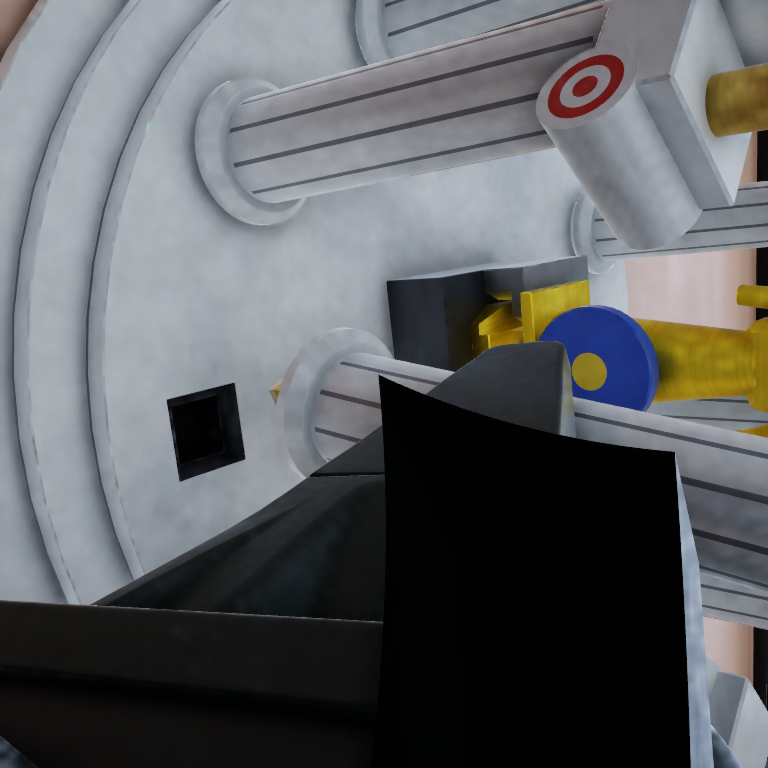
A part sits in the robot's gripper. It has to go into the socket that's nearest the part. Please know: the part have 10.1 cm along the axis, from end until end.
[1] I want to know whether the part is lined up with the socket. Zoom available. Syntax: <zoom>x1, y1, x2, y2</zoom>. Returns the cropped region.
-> <zoom>150, 260, 430, 540</zoom>
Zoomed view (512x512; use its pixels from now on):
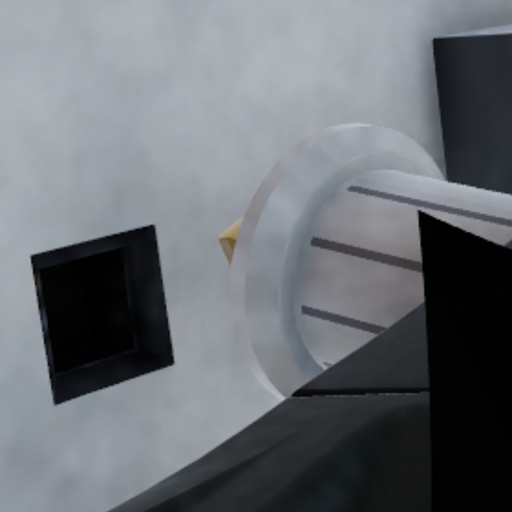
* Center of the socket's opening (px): (106, 312)
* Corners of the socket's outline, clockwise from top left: (35, 259), (152, 229), (171, 361), (57, 399)
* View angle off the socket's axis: 36.2 deg
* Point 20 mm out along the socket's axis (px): (234, 328)
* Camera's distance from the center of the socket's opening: 15.7 cm
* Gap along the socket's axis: 15 mm
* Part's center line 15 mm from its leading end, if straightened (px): (362, 253)
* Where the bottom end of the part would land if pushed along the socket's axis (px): (160, 238)
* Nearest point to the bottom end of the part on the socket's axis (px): (199, 324)
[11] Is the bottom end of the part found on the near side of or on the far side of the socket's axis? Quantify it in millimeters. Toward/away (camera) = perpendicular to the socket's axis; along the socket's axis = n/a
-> Far side, 6 mm
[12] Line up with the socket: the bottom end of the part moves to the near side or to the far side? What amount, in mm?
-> Near side, 6 mm
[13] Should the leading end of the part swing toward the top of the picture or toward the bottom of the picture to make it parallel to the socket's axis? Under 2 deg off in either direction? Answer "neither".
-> Down
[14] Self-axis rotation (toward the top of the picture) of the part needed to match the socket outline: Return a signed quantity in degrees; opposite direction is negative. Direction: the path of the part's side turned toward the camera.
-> 22.7
